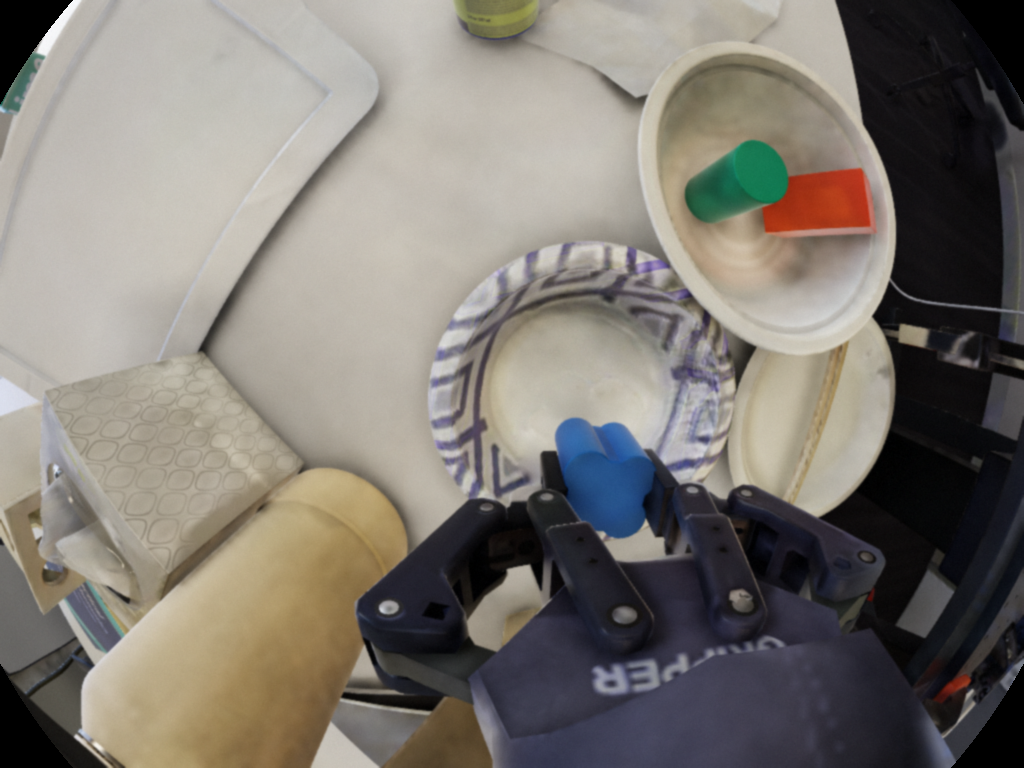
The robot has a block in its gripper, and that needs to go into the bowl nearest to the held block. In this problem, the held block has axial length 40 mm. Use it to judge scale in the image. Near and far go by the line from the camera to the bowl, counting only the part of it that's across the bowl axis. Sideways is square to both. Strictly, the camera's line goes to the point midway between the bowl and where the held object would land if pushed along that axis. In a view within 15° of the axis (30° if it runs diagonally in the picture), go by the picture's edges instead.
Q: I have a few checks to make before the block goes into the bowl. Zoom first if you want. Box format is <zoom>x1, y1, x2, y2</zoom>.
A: <zoom>320, 100, 920, 700</zoom>
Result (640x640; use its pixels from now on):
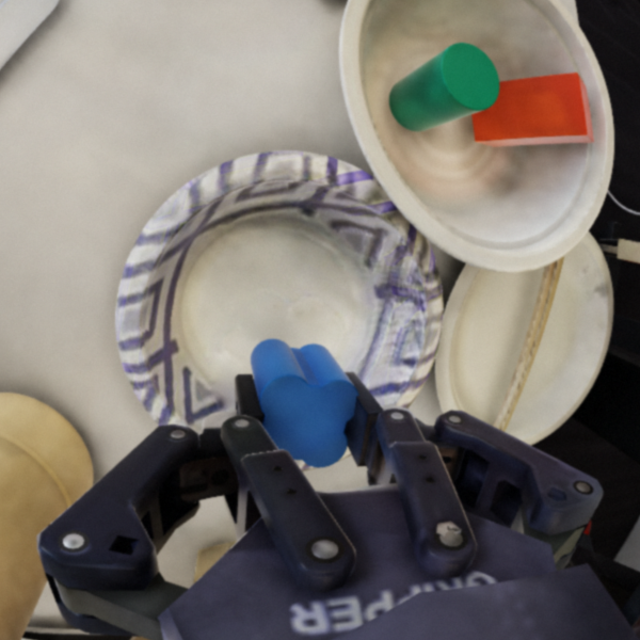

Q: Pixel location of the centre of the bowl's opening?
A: [290, 332]

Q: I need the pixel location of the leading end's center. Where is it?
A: [288, 380]

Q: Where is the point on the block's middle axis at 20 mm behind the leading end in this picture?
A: [296, 400]

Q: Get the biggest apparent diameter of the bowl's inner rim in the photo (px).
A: 285 px

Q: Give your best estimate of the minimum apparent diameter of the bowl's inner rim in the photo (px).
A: 274 px

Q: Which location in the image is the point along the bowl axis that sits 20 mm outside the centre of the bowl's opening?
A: [298, 346]

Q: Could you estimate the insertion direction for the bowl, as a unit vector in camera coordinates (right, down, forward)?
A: [0.04, -0.21, 0.98]

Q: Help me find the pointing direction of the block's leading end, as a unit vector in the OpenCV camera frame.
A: [0.02, -0.22, 0.98]

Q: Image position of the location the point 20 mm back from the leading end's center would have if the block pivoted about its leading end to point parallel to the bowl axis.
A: [295, 399]

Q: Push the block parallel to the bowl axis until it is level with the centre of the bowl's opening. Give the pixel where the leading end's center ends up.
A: [287, 378]

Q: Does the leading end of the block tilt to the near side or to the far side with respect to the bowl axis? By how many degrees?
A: Near side, 1°

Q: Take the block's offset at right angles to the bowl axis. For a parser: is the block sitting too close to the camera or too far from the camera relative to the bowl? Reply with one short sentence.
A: It is too far from the camera.

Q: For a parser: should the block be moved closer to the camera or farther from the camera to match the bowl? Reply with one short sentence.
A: It should be moved closer to the camera.

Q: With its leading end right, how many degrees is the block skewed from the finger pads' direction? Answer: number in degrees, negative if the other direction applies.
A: 0

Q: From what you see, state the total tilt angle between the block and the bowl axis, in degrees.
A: 1°
